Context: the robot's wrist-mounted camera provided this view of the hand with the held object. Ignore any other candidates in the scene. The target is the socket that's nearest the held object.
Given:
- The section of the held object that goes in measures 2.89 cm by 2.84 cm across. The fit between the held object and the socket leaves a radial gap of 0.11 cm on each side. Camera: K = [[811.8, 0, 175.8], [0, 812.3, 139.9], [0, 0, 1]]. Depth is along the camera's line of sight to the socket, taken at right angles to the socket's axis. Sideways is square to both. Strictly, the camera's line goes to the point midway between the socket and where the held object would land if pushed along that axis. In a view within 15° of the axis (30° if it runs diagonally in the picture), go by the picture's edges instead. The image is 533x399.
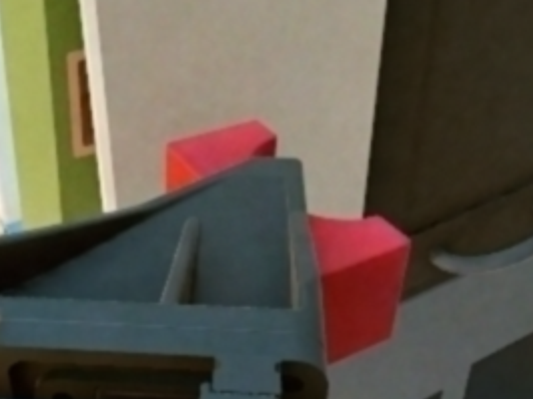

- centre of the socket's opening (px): (124, 94)
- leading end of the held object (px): (209, 175)
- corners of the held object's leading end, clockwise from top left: (163, 141), (256, 117), (250, 204), (163, 232)
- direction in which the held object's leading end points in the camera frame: [-0.47, -0.46, 0.75]
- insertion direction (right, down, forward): [-0.47, -0.47, 0.75]
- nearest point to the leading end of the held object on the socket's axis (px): (207, 178)
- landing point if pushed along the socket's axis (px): (125, 91)
